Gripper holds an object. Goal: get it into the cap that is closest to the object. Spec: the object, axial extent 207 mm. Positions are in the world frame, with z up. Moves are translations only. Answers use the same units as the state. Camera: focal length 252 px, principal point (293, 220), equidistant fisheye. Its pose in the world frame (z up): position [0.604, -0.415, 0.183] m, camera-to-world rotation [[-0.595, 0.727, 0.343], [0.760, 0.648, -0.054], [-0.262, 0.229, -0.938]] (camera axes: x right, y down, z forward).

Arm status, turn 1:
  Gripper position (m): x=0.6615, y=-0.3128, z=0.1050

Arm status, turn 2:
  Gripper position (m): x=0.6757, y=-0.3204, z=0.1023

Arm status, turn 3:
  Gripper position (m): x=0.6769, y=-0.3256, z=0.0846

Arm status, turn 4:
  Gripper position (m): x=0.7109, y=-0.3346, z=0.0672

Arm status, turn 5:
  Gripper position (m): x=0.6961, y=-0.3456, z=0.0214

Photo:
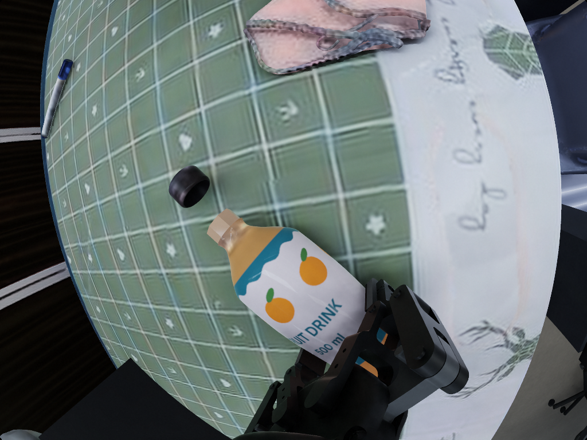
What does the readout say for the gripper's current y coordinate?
-0.3456
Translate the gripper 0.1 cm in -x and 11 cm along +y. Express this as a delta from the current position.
x=-0.0010, y=0.1100, z=0.0000
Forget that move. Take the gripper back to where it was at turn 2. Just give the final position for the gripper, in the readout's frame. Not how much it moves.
x=0.6757, y=-0.3204, z=0.1023
